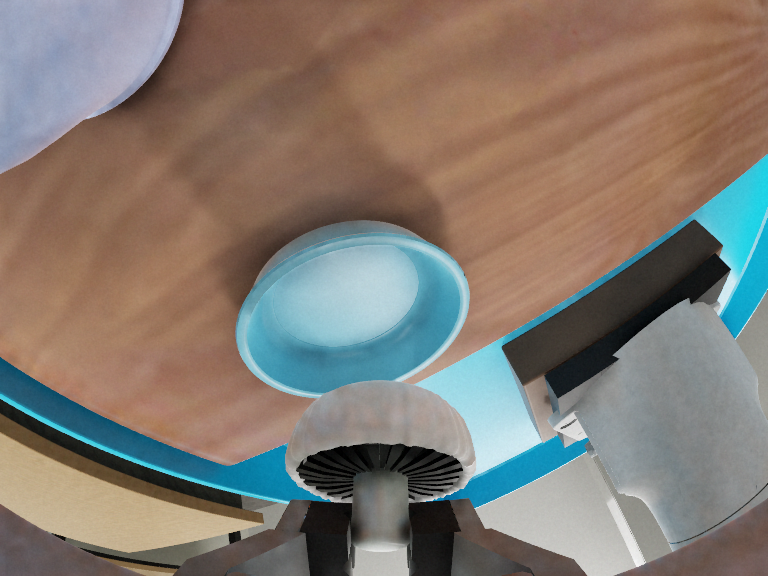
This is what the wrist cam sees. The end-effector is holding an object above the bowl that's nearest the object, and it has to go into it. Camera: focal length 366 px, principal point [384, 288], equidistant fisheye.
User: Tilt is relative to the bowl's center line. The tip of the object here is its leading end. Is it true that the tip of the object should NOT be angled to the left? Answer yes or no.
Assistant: no
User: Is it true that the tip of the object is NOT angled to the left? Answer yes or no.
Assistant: yes
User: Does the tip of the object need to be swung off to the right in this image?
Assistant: No.
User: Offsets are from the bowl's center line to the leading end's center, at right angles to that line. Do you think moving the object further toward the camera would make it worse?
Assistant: No
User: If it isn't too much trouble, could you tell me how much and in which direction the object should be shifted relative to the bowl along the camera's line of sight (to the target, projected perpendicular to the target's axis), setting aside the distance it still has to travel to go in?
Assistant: 2.6 mm toward the camera
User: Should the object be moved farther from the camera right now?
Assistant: No
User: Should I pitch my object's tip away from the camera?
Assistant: No.
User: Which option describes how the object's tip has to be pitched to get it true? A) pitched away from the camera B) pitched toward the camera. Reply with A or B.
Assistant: B
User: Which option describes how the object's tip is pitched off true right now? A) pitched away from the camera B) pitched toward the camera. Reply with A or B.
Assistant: A
